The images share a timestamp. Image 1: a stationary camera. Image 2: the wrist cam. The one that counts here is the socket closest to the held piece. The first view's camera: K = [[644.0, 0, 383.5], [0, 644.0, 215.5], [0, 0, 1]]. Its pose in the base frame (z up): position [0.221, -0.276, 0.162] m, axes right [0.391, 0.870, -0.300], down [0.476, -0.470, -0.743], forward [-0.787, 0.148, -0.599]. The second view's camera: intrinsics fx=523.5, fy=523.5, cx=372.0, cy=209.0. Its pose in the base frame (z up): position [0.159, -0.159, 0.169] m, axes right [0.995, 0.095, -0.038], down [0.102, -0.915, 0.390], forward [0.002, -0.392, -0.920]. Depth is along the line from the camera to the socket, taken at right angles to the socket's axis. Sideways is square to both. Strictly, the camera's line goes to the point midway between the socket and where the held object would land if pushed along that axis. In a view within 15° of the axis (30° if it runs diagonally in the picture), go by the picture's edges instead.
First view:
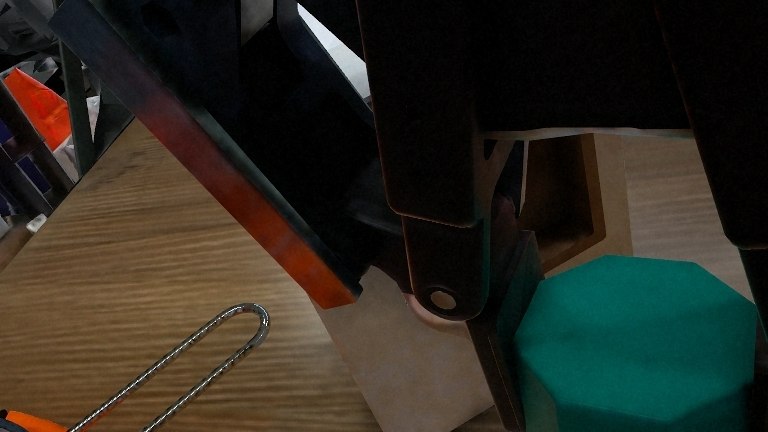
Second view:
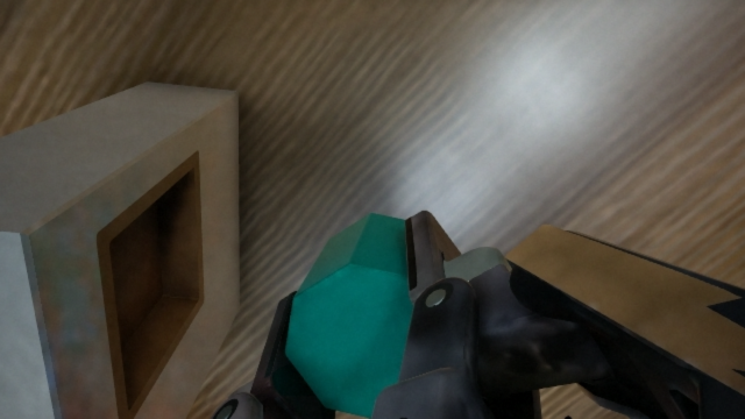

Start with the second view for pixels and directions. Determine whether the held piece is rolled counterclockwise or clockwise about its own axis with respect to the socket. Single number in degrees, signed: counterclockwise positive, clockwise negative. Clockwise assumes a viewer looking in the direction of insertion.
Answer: -6

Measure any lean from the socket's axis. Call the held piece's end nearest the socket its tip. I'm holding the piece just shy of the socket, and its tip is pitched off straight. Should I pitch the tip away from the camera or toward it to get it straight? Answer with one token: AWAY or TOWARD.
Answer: TOWARD

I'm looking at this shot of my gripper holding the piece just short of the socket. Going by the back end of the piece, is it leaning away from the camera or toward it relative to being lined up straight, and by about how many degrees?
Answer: Toward the camera, 2°

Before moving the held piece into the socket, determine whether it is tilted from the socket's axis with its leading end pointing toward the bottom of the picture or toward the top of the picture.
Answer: Up

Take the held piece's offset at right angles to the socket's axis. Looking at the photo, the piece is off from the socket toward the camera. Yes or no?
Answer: No

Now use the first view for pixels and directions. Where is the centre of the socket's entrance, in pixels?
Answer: [514, 206]

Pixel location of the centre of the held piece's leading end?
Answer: [579, 344]

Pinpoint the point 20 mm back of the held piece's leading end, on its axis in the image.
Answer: [640, 411]

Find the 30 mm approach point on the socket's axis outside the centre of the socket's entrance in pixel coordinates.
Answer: [598, 276]

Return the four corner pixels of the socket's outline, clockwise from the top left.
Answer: [416, 172], [573, 88], [594, 233], [463, 309]

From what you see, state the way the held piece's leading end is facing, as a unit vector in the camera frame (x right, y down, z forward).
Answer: [-0.29, -0.43, 0.85]

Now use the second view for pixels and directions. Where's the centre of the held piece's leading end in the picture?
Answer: [308, 291]

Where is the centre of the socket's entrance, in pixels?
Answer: [164, 277]

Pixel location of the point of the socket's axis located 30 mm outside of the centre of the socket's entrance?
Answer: [292, 290]

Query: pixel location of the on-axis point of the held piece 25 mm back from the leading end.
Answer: [401, 312]

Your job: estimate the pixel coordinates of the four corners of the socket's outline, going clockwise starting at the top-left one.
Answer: [108, 242], [194, 166], [199, 298], [128, 412]

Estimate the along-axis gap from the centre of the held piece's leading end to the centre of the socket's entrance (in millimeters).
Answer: 32 mm

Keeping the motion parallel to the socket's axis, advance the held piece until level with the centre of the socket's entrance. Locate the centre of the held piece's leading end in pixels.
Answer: [186, 278]

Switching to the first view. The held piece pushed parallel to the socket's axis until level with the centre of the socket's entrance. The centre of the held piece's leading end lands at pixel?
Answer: [496, 261]

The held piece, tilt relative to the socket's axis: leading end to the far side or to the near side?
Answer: Far side

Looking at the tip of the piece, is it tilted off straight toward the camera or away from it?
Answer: Away
